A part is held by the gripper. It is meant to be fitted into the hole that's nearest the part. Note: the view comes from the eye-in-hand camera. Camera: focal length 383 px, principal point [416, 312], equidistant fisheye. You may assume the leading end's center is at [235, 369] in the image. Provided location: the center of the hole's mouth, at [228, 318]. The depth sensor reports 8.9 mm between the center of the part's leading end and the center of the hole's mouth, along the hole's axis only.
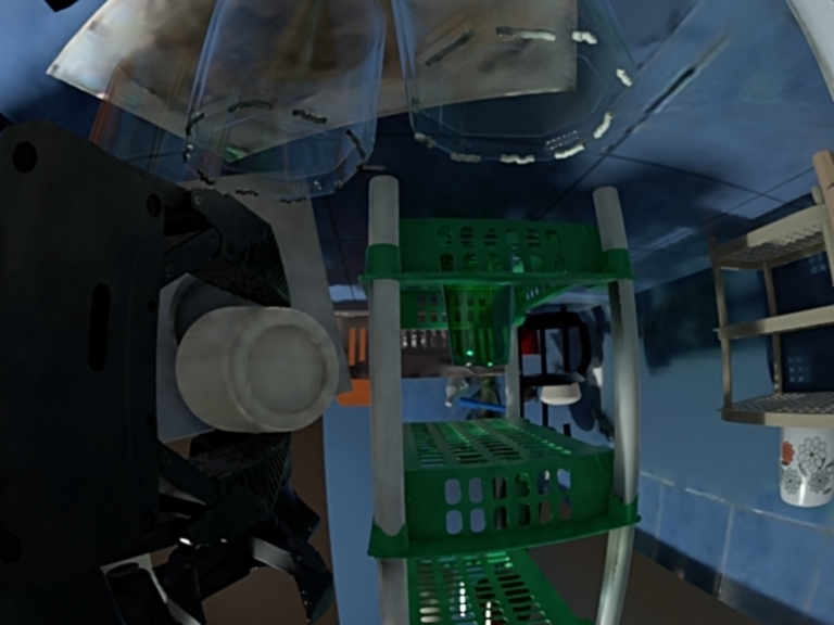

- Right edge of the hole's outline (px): [287, 322]
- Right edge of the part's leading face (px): [290, 371]
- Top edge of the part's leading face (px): [238, 307]
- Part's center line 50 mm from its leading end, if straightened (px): [240, 369]
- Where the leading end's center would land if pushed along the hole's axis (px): [234, 369]
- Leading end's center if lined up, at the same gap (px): [228, 316]
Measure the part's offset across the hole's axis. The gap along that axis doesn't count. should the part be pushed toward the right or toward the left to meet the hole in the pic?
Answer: toward the left
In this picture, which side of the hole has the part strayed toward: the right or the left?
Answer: It has strayed toward the right.
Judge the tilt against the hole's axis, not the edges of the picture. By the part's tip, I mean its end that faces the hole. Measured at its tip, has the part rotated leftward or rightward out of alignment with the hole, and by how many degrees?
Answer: Leftward, 13°
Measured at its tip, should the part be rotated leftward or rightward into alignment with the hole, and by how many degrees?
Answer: Rightward, 13°
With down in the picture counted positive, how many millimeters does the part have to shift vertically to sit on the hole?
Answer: -31.2 mm
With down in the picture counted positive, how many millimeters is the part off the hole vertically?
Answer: 31.2 mm
